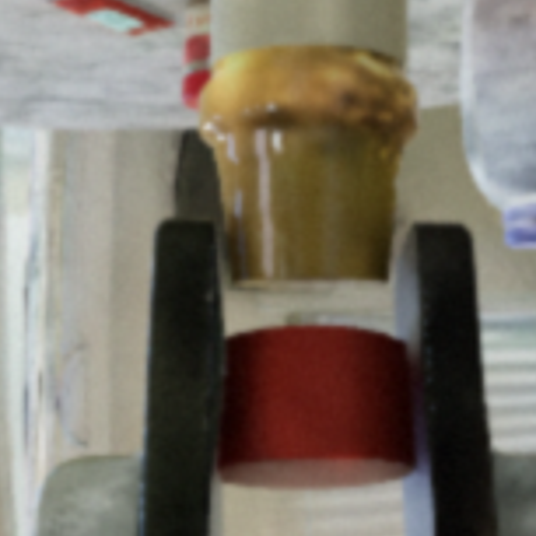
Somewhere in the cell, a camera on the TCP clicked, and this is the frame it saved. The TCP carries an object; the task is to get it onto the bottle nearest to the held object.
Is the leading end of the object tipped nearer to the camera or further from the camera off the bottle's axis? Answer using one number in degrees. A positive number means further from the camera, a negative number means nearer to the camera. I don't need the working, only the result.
15
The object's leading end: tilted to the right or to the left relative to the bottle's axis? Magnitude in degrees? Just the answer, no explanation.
0°
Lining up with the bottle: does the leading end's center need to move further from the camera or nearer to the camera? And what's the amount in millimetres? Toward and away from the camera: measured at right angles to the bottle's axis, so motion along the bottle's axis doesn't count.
Can't tell exactly from this view: probably between 20.0 mm nearer and 3.0 mm further. A closer look or another angle would help.
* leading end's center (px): [308, 353]
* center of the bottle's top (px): [310, 285]
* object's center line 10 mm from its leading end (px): [310, 436]
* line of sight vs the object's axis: 74°
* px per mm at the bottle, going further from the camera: 0.6
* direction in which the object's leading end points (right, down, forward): [-0.05, -0.85, 0.52]
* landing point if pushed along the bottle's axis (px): [307, 286]
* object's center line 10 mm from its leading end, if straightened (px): [309, 438]
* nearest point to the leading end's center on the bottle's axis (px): [311, 353]
